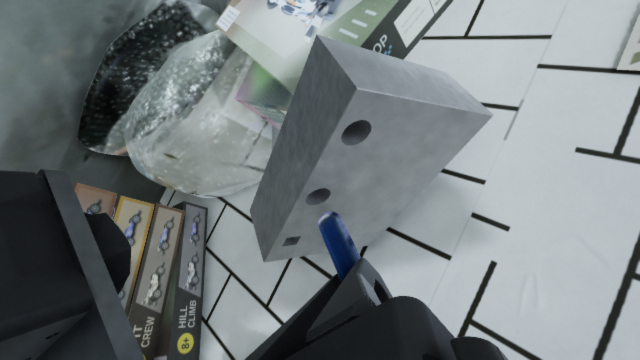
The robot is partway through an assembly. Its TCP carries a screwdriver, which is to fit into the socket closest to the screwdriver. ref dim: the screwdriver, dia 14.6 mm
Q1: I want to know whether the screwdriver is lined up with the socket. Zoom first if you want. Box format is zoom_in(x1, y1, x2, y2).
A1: zoom_in(270, 150, 390, 270)
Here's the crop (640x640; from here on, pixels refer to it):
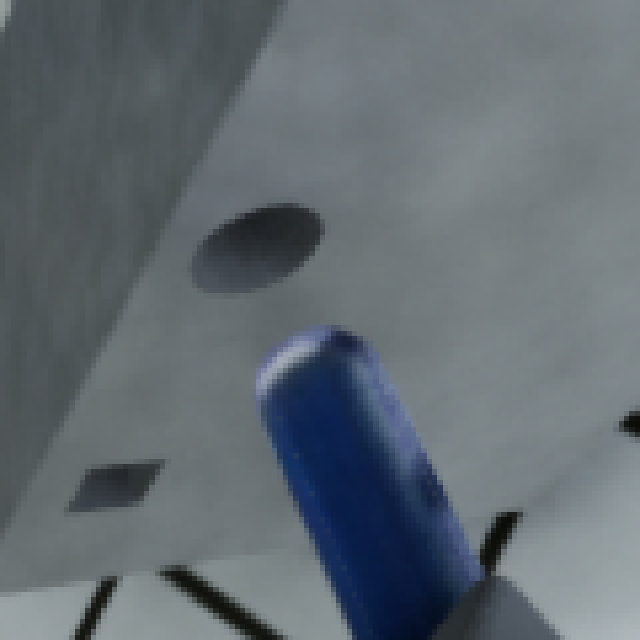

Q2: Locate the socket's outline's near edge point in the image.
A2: [240, 215]

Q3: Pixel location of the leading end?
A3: [301, 347]

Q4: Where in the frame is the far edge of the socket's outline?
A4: [271, 284]

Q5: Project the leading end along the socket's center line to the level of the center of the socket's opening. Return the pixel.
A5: [261, 259]

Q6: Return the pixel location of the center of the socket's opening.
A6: [256, 251]

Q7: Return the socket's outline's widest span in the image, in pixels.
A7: 143

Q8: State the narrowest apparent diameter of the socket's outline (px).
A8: 74

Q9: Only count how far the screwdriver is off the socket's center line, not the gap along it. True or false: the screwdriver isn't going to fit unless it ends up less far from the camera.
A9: True

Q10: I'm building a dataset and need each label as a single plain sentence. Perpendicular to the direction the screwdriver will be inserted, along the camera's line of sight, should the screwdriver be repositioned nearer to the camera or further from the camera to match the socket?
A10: It should be repositioned nearer to the camera.

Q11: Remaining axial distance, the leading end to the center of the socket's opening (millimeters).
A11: 12.3 mm

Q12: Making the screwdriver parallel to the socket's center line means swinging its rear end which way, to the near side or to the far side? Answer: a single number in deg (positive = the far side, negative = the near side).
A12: +1

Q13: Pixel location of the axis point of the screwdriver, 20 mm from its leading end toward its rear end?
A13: [372, 504]

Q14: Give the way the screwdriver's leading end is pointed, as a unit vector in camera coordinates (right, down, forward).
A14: [-0.35, -0.73, 0.58]
